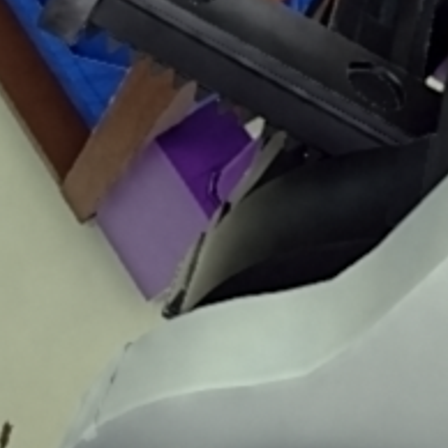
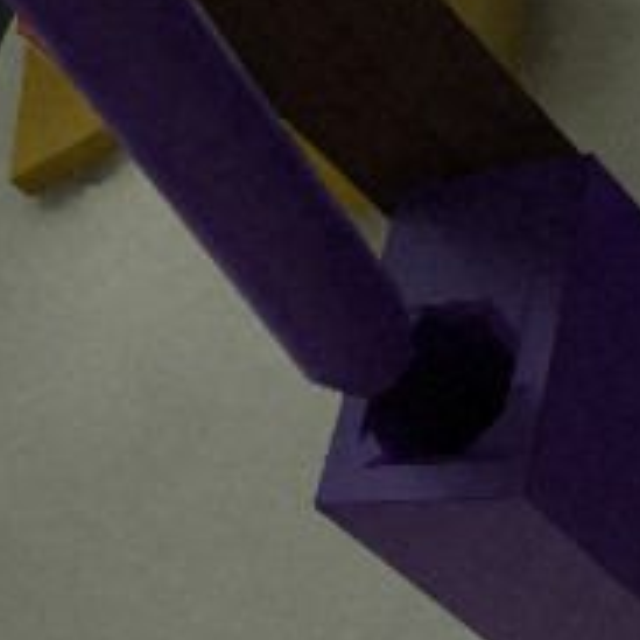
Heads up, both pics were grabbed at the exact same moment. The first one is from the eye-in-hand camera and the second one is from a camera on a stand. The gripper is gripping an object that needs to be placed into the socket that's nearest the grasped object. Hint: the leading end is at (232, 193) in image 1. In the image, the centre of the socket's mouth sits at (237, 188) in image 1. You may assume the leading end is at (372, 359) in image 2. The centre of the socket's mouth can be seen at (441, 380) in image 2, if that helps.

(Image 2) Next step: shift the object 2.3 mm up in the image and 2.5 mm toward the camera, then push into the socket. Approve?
Not yet. Swing the object's back end 8.0° down in the image and 5.9° away from the camera, pivoting on its leading end. Then make that move, and guide it straight in.
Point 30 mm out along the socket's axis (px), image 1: (276, 155)
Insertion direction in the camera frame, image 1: [-0.13, 0.35, 0.93]
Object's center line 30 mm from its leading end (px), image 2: (191, 116)
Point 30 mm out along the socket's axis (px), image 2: (208, 168)
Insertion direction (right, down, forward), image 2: [0.56, 0.64, 0.52]
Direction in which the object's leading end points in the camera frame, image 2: [0.41, 0.71, 0.57]
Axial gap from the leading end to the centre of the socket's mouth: 4.8 mm
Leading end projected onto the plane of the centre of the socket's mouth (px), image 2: (406, 389)
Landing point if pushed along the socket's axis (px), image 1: (227, 197)
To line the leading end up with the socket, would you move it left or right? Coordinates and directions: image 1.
Right
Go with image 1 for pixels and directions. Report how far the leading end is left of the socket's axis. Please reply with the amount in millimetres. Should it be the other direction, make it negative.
2.6
